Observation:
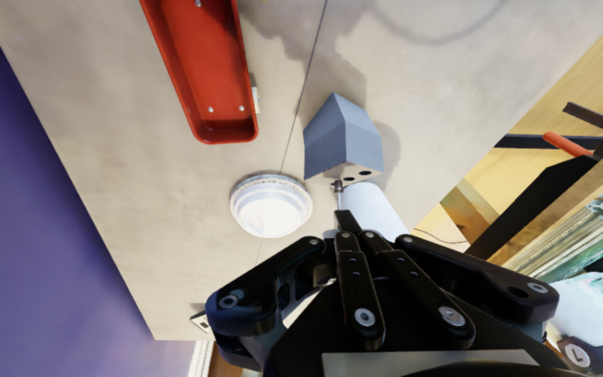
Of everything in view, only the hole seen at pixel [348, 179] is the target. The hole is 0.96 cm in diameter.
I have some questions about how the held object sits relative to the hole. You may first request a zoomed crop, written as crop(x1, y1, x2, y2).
crop(290, 140, 390, 240)
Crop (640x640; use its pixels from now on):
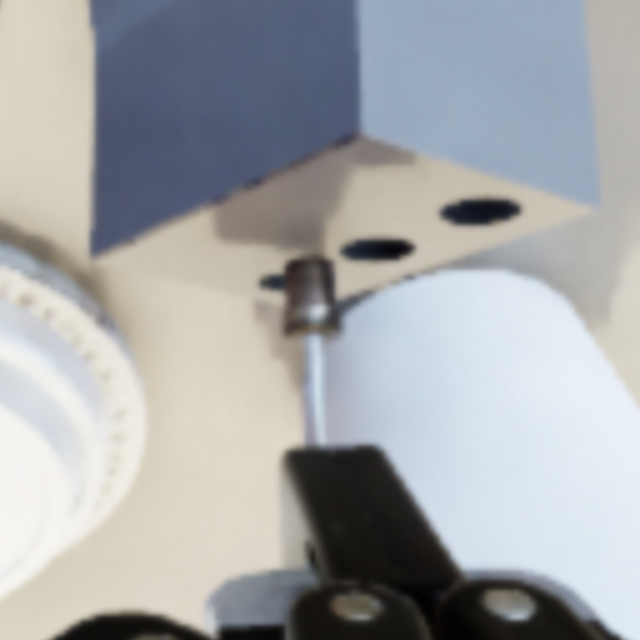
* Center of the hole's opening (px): (377, 250)
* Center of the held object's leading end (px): (308, 266)
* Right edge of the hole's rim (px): (415, 248)
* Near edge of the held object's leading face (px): (308, 256)
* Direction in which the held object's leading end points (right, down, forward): [0.00, -0.94, 0.34]
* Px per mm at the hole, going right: 7.9
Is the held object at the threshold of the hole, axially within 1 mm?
No
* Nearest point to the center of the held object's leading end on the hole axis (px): (378, 272)
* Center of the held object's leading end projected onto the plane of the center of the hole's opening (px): (308, 243)
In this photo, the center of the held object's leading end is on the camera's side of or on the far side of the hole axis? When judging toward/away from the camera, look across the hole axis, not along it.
Camera's side
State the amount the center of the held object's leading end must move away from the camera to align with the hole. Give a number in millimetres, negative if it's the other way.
+3.7
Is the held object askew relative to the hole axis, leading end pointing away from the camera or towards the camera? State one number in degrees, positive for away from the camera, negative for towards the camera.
+3
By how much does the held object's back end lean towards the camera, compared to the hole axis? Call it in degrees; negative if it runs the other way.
+3
